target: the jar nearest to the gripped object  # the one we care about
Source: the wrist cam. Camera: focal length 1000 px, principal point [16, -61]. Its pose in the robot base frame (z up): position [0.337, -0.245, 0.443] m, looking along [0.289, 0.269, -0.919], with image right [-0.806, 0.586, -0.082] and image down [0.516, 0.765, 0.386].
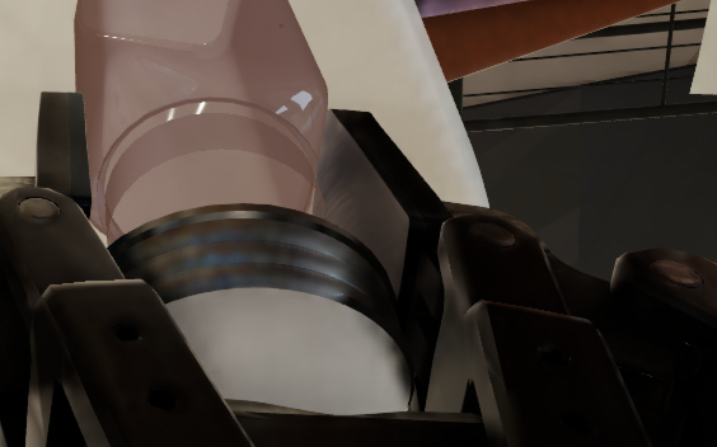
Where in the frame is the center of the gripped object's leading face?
[229, 318]
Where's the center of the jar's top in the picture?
[219, 243]
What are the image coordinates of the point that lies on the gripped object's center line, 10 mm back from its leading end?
[238, 383]
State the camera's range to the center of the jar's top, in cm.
17.7 cm
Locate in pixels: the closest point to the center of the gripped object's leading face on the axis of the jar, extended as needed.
[240, 374]
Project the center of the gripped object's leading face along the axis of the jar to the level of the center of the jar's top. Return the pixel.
[209, 193]
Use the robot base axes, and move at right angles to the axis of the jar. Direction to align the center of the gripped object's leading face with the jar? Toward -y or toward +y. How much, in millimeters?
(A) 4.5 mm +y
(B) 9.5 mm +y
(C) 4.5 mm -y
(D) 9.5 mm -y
B
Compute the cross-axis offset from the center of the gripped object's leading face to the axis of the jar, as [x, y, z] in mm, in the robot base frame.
[3.9, 9.5, 0.0]
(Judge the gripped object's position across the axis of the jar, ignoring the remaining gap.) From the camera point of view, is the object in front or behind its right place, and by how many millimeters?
In front, 10.2 mm
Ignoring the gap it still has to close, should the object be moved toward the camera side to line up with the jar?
No
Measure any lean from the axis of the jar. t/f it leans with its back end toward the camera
false
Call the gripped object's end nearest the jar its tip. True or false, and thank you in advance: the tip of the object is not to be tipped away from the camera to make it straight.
False
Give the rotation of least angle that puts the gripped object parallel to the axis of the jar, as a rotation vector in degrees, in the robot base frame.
[7, -3, 0]
